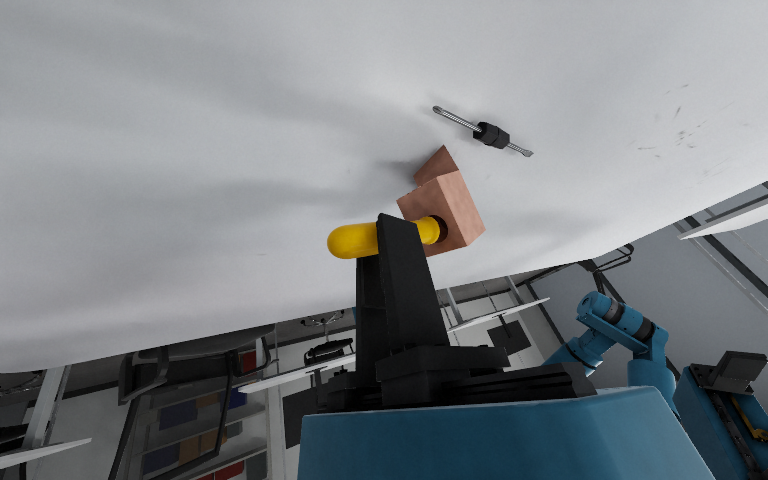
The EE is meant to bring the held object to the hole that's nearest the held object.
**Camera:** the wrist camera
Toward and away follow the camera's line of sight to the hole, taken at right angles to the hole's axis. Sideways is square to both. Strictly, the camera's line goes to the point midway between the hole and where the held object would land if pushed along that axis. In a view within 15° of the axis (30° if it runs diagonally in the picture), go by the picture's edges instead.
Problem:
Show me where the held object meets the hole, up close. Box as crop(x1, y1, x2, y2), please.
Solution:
crop(340, 170, 490, 320)
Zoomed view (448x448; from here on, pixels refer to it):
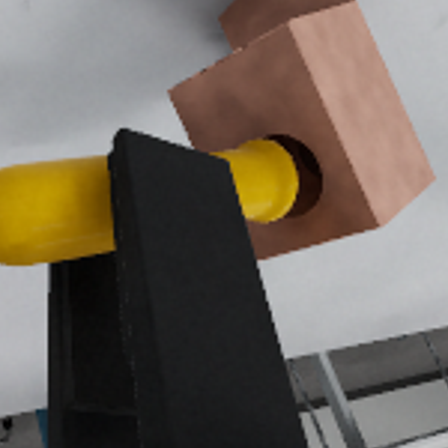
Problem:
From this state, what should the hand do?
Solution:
Swing the held object's rear end 14° down in the image, pivoting on its leading end. Move the held object 1 mm down in the image and 2 mm towards the camera. Then push it straight in.
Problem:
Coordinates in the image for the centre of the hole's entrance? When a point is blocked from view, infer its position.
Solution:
(282, 176)
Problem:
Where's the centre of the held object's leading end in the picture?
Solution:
(266, 180)
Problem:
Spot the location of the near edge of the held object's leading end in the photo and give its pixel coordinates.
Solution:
(296, 161)
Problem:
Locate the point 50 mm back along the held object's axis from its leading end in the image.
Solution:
(95, 204)
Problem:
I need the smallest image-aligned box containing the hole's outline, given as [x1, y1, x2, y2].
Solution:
[244, 134, 322, 217]
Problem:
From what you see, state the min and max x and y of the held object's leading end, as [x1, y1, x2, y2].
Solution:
[235, 139, 300, 220]
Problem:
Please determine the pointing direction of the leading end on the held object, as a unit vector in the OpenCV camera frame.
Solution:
[0.76, -0.12, 0.64]
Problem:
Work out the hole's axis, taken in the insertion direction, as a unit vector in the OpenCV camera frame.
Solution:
[0.64, -0.33, 0.70]
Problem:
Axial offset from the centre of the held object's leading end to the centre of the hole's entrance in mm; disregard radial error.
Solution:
3 mm
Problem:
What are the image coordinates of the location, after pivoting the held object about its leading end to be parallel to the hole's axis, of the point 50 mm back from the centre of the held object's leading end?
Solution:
(129, 261)
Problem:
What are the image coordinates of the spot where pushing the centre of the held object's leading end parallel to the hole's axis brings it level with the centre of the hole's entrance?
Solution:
(273, 175)
